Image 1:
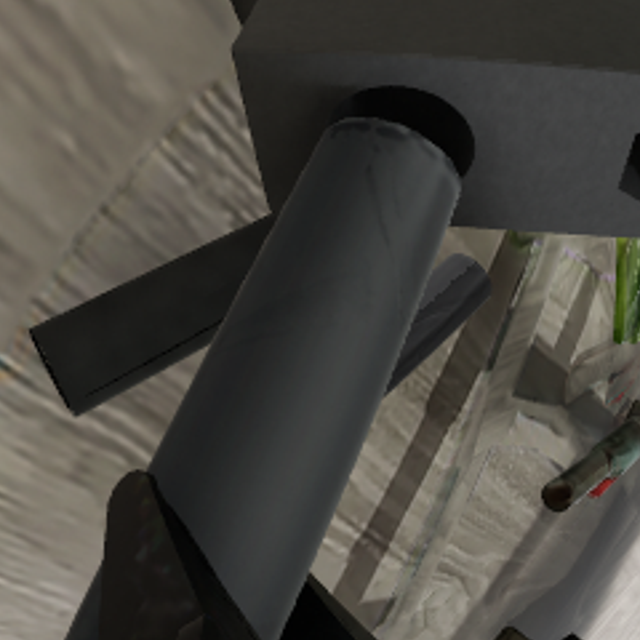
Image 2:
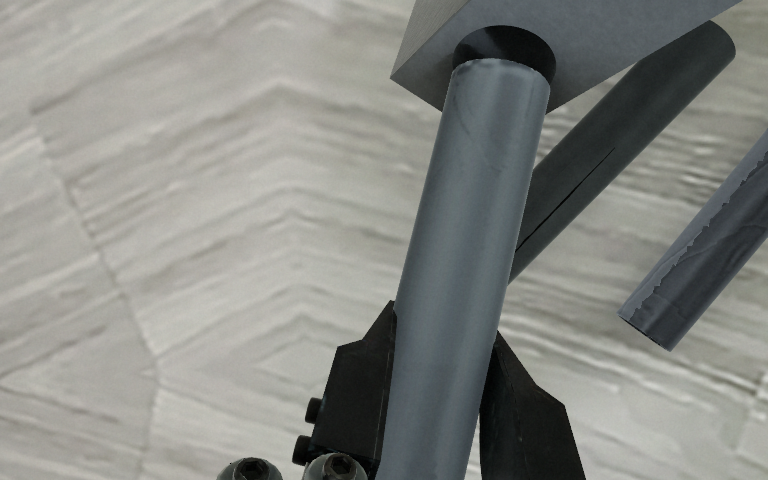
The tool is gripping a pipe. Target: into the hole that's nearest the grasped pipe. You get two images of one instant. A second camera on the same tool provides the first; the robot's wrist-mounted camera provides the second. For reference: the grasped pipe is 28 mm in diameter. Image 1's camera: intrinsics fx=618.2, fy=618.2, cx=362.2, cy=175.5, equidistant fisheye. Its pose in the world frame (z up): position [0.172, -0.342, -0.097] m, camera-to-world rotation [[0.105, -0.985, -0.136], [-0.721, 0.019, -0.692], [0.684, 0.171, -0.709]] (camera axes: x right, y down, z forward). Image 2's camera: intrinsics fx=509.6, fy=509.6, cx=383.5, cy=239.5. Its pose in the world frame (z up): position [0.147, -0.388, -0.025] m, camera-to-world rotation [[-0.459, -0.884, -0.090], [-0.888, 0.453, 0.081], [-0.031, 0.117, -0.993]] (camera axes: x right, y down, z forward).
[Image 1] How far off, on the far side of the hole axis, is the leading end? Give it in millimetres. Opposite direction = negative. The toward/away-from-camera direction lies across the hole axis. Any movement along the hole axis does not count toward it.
+1.3

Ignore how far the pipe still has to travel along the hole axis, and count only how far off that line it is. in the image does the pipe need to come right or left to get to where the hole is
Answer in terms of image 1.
right

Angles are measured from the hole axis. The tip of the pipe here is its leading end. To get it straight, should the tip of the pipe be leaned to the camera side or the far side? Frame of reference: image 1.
Lean it 10° to the far side.

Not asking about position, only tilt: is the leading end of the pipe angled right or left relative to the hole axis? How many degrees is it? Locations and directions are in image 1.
12 deg right

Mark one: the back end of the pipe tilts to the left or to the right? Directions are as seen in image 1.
left

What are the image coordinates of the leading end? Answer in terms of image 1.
(389, 168)

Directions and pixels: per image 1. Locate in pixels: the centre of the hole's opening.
(398, 146)

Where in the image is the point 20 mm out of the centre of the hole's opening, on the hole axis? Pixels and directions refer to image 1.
(385, 226)

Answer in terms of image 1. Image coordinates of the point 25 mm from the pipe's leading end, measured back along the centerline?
(338, 281)

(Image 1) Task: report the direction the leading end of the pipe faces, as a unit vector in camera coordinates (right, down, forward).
[0.37, -0.77, 0.53]

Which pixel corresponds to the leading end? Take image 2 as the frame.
(500, 84)

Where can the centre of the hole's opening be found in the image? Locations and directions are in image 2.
(502, 67)

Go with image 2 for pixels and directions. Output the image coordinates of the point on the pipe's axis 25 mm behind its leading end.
(480, 166)

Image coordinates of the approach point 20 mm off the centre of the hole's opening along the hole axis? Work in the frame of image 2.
(490, 122)

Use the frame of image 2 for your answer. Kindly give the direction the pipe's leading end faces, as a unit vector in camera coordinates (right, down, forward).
[0.25, -0.96, 0.14]

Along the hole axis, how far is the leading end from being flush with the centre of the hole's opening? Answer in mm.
4.8 mm

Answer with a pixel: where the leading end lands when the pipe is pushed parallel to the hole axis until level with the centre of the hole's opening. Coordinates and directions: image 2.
(502, 71)

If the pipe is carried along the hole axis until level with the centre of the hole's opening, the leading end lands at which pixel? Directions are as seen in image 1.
(392, 150)
